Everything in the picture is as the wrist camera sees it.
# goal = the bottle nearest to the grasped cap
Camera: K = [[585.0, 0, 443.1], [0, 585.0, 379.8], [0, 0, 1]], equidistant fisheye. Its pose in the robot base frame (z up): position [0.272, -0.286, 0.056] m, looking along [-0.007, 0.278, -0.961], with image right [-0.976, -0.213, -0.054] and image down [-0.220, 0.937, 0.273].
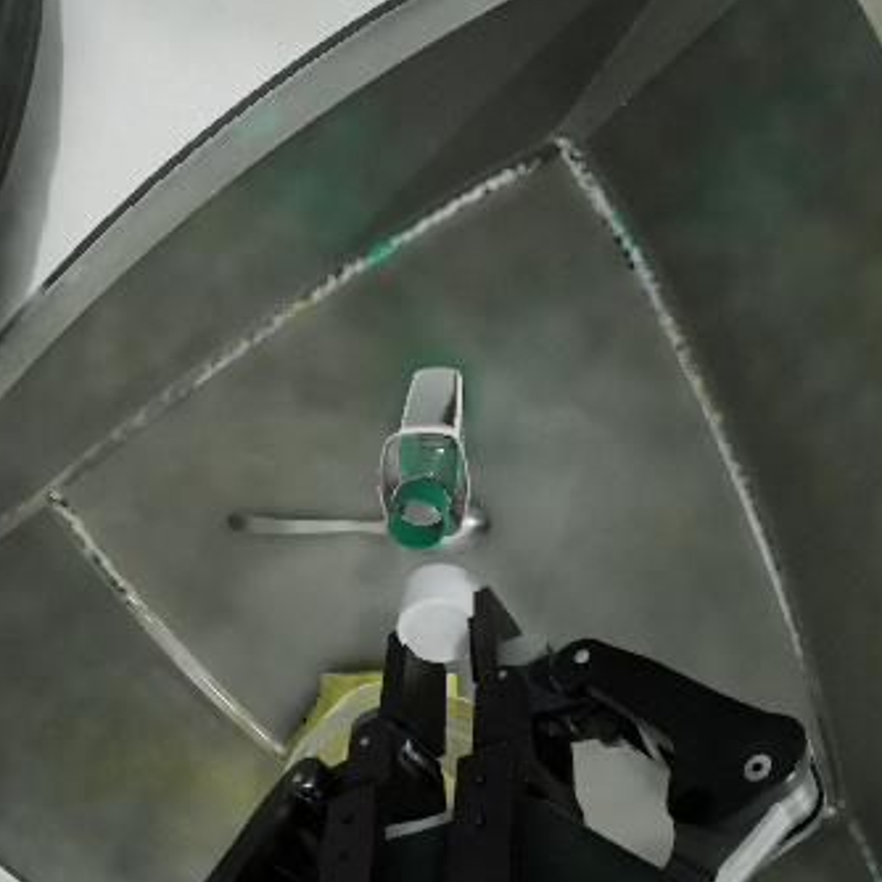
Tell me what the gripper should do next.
Shift the grasped cap 11.0 mm to the left and 6.8 mm toward the viewer. Then guide it straight on.
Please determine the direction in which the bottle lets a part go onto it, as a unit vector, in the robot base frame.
[0.00, 0.00, -1.00]
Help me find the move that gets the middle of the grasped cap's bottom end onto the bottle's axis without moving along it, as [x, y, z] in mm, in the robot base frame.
[11.6, -5.8, 0.0]
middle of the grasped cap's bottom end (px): [441, 595]
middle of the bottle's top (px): [416, 524]
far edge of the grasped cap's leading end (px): [437, 625]
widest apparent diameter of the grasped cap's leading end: 78 px
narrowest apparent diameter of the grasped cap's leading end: 61 px
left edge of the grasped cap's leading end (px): [403, 590]
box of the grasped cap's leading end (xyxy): [403, 563, 481, 625]
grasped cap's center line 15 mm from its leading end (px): [439, 626]
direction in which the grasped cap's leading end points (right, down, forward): [0.05, -0.25, 0.97]
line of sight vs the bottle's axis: 31 deg
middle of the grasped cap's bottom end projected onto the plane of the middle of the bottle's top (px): [446, 546]
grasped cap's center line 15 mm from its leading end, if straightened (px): [438, 627]
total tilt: 1 deg
